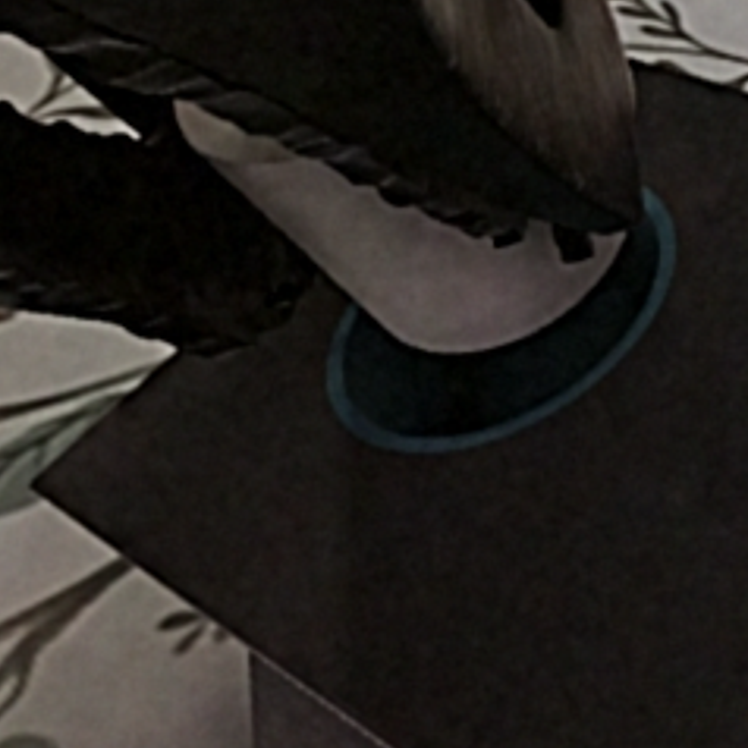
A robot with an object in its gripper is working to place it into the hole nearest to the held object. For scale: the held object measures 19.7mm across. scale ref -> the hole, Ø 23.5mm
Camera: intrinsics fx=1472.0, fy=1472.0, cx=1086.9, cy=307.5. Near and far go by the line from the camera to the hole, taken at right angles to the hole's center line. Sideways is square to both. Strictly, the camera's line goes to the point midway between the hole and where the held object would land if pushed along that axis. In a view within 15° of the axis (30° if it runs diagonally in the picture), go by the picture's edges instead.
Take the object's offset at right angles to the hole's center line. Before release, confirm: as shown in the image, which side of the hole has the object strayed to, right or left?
Right
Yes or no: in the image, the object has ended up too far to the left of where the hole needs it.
No
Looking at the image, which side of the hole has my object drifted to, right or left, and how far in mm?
Right, 3 mm
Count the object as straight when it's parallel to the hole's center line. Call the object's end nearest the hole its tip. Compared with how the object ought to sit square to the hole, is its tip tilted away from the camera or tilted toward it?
Away from the camera
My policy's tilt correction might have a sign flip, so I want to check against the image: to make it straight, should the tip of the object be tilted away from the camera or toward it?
The tip should be tilted toward the camera.
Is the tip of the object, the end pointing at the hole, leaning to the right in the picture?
Yes
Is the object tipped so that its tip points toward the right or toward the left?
Its tip points toward the right.
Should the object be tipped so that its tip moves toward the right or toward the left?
Its tip should move toward the left.
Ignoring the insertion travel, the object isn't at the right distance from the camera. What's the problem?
It's too far from the camera.
